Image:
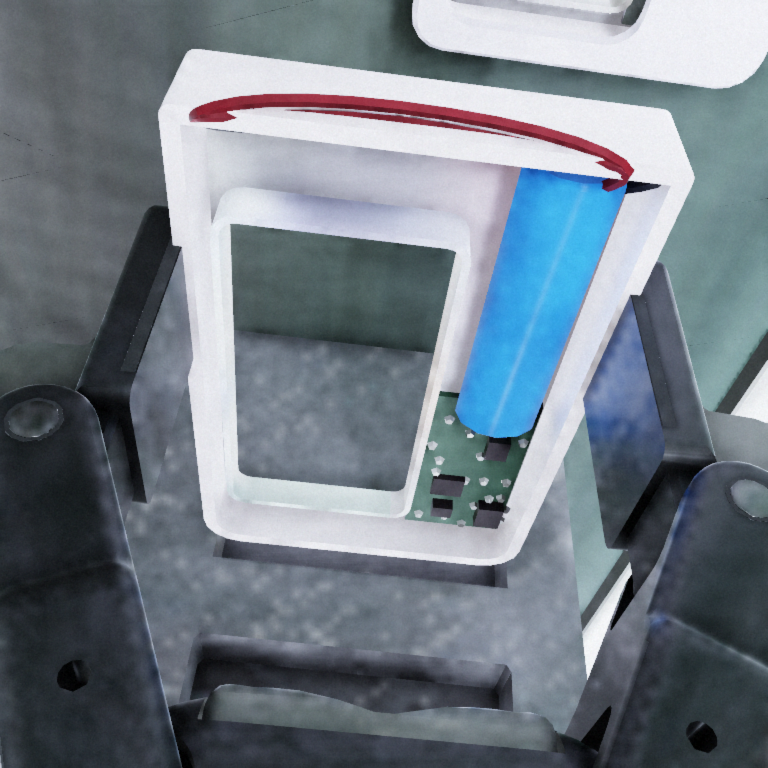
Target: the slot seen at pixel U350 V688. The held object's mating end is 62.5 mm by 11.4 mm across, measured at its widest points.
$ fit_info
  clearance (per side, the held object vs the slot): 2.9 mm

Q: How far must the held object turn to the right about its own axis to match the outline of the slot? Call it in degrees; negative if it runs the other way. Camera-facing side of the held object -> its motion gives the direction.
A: -1
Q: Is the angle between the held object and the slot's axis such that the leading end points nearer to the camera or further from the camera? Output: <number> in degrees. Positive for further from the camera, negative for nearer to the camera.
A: -1
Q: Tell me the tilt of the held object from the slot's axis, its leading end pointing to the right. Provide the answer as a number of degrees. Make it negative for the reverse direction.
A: 0
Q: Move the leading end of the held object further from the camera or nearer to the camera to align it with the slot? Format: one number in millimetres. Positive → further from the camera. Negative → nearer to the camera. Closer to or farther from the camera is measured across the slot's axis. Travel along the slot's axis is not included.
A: -24
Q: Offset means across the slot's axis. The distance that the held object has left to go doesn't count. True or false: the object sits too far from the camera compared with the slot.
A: True
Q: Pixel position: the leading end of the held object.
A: (361, 530)
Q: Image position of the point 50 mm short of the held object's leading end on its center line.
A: (389, 363)
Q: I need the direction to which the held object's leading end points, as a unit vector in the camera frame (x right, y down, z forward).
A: [-0.11, 0.68, 0.73]
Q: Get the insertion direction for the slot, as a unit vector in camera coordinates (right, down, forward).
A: [-0.10, 0.67, 0.74]
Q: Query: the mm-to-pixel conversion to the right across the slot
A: 4.8
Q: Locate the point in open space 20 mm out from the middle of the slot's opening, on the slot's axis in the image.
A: (358, 646)
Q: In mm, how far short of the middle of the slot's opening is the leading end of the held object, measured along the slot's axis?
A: 22 mm
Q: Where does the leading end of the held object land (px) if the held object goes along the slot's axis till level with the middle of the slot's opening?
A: (353, 582)
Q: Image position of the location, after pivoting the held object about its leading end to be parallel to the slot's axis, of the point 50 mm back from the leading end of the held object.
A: (387, 365)
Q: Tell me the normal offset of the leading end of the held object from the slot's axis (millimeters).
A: 24 mm
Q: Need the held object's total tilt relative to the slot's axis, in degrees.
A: 1 degree
